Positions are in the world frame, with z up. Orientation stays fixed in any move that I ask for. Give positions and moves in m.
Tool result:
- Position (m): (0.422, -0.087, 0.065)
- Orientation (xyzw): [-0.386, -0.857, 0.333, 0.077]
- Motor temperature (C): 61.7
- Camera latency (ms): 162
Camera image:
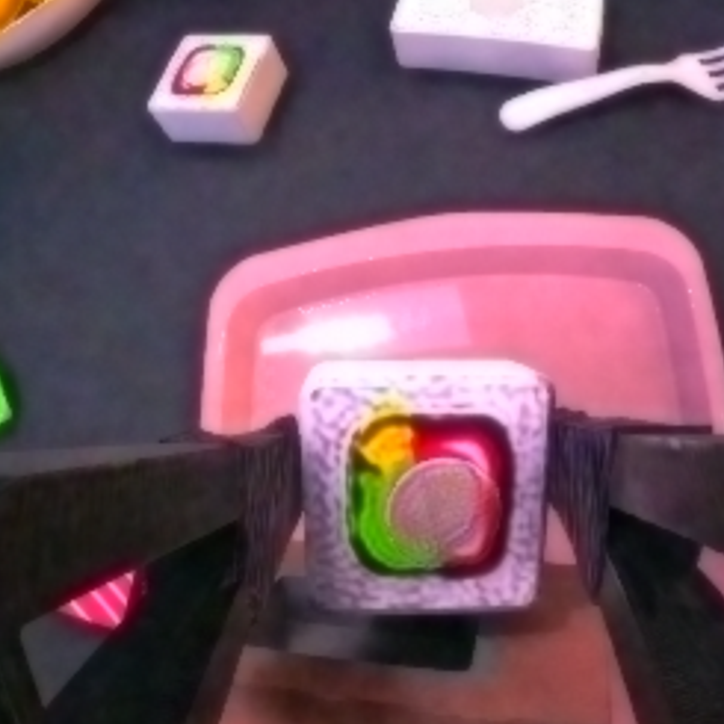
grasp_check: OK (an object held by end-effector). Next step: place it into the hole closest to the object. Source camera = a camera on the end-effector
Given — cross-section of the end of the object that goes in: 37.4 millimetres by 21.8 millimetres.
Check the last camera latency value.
162 ms
